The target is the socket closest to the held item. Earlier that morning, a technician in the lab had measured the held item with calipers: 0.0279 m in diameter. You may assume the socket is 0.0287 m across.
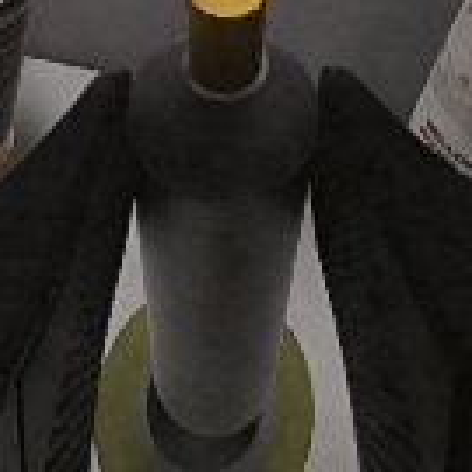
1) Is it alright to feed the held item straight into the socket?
Not yet. Shift the held item 2.0 mm left. Then guide it straight in.

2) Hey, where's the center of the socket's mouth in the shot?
(204, 399)

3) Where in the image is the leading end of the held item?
(215, 361)

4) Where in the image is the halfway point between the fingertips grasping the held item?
(219, 121)

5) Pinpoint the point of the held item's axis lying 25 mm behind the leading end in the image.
(216, 315)

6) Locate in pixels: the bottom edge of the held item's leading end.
(212, 439)

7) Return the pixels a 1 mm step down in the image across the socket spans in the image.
4.9

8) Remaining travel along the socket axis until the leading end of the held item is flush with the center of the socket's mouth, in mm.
Unclear when looking along the axis: about 11 to 34 mm. A side view would settle it.

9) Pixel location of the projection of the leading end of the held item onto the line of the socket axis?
(206, 362)

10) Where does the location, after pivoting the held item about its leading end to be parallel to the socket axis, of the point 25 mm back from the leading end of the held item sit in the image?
(218, 318)

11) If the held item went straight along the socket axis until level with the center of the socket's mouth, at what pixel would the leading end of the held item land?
(212, 397)

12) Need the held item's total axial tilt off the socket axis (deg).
2
